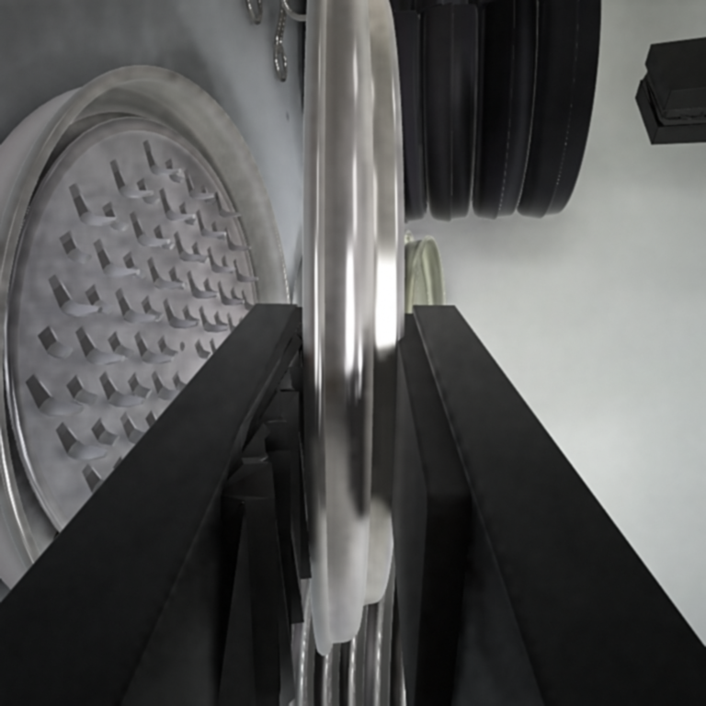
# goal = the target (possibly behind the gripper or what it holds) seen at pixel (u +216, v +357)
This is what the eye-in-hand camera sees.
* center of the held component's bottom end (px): (324, 310)
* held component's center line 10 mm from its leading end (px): (363, 310)
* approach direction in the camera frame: [-0.98, -0.01, 0.18]
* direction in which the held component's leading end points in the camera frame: [-1.00, 0.00, -0.02]
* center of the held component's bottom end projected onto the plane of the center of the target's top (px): (203, 311)
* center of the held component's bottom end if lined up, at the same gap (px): (330, 358)
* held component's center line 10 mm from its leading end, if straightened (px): (362, 310)

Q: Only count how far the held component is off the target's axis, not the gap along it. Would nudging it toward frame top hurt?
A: Yes

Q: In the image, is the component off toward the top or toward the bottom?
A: Top

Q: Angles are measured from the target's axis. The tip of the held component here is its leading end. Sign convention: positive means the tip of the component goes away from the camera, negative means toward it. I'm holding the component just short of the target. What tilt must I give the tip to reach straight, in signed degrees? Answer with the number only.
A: 11.9

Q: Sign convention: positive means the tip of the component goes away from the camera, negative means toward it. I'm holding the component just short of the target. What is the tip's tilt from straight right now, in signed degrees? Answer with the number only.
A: -11.9

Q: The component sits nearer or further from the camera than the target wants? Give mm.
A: Nearer, 7.7 mm.

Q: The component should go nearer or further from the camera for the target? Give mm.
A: Further, 7.7 mm.
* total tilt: 11.9°
